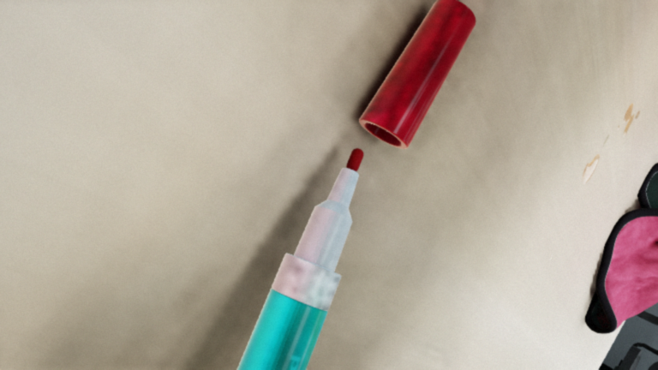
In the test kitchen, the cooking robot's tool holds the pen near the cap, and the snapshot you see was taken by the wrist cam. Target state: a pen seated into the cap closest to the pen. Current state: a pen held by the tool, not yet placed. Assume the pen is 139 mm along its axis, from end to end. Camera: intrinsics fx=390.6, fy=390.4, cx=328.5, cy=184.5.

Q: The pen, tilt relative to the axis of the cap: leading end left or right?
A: Left
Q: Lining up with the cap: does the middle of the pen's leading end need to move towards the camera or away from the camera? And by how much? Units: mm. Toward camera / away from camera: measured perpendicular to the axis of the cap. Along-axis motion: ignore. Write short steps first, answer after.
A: Leading end at [359, 149], cap at [382, 134]
Gap along the axis ≈ 8.3 mm
Pushed straight in, it lands at [374, 124]
Its miss has a component of 5.0 px towards the camera
Scale that way ≈ 0.8 px/mm
Offset = 5.0 / 0.8 = 6.2 mm
Answer: 6.2 mm away
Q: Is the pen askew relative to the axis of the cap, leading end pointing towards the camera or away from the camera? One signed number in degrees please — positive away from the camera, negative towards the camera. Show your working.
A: If it were straight, the pen would be seen about 81° from end-on
It's seen about 71° from end-on
Its back end leans 81 - 71 = 10° towards the camera, so its leading end points away from the camera
Answer: 10
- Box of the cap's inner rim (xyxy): [364, 123, 401, 145]
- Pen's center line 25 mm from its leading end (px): [326, 231]
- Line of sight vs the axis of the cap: 77°
